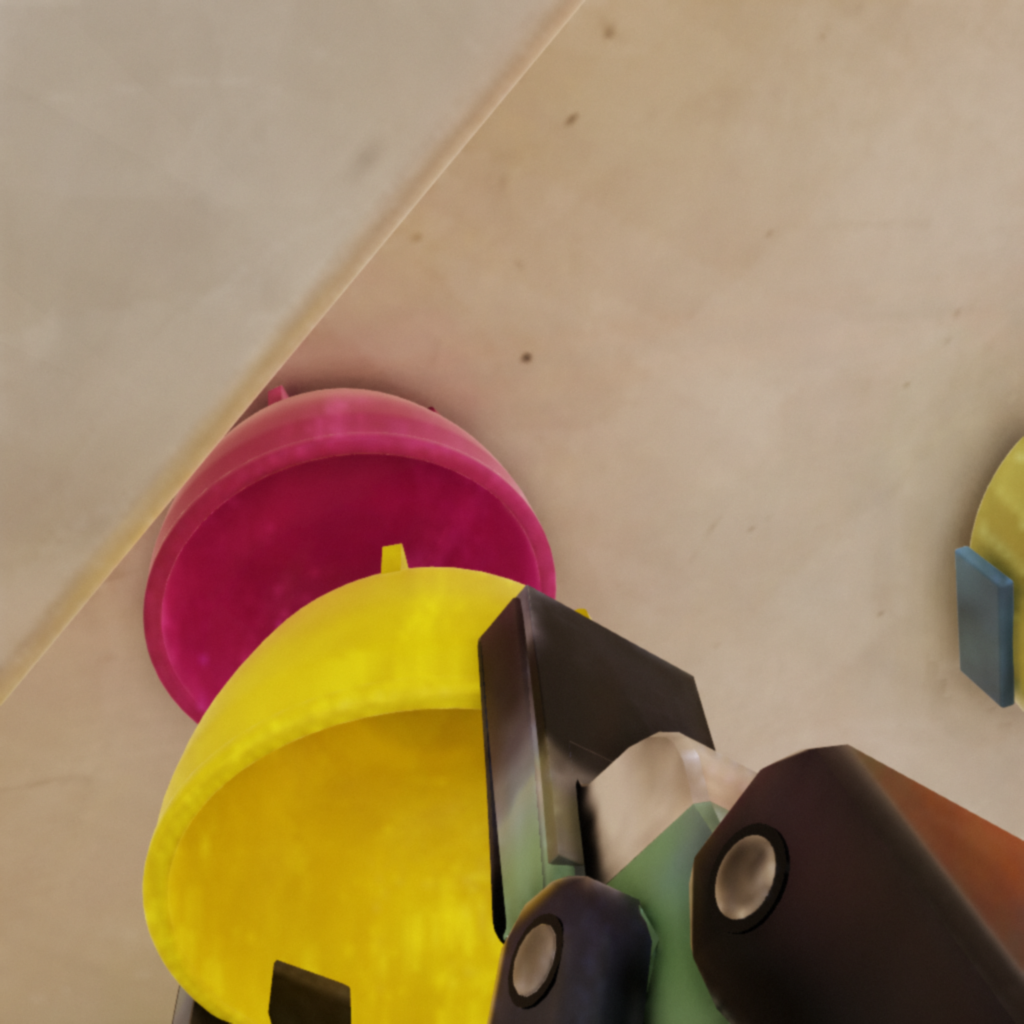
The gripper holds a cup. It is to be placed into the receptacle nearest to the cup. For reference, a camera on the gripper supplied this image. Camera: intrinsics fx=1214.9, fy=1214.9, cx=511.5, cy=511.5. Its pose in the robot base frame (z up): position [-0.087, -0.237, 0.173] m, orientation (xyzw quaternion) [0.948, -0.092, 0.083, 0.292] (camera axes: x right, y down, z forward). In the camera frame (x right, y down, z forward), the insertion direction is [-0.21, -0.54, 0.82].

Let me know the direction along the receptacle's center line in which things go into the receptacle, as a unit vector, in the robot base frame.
[0.00, 0.00, -1.00]

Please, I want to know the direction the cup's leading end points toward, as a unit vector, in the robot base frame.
[0.13, -0.02, -0.99]

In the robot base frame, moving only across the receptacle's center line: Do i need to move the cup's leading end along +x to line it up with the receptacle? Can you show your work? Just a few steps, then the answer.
Move right ≈ -7.6 mm, along [1.00, -0.03, 0.00]
Move to the far side ≈ 5.7 mm, along [-0.03, -1.00, 0.00]
x: -7.6 × 1.0 + 5.7 × -0.03 = -7.8 mm
Answer: No

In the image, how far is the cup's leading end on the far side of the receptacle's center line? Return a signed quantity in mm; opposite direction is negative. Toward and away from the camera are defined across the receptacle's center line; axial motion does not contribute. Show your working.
Leading end at (429, 683), receptacle at (357, 619)
Gap along the axis ≈ 23.2 mm
Pushed straight in, it lands at (403, 576)
Its miss has a component of 32.0 px to the near side
Scale that way ≈ 5.59 px/mm
Offset = 32.0 / 5.59 = 5.7 mm
Answer: -5.7

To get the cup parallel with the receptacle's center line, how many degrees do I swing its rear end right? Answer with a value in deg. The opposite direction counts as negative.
7
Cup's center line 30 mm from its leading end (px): (437, 873)
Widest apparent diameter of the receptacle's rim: 383 px
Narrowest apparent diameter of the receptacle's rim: 299 px
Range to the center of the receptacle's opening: 17.6 cm
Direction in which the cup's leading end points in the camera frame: [-0.08, -0.55, 0.83]
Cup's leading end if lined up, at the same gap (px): (377, 729)
